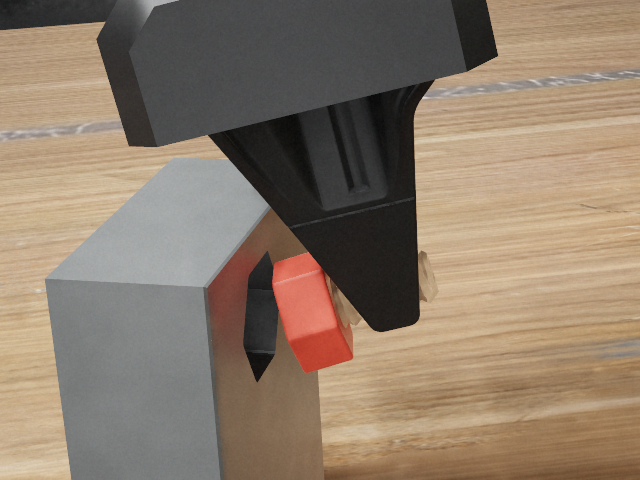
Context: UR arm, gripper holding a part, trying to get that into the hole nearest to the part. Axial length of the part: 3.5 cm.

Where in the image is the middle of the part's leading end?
(288, 318)

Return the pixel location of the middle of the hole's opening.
(262, 316)

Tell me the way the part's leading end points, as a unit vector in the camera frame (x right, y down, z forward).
[-0.95, 0.30, 0.11]

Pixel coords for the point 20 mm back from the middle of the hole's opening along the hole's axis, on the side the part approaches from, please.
(345, 321)

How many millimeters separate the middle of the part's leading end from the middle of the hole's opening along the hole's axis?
6.4 mm

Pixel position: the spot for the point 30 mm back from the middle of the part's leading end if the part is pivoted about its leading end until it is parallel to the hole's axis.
(415, 325)

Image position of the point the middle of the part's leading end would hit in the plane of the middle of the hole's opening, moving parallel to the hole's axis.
(262, 316)

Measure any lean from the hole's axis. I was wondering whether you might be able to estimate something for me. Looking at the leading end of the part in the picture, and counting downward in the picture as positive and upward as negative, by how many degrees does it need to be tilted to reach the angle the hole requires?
-20.0°

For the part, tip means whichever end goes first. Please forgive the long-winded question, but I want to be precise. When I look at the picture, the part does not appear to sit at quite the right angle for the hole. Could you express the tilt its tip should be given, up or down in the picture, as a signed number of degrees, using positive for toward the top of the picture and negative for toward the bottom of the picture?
+20.0°

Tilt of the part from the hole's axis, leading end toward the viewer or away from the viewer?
Toward
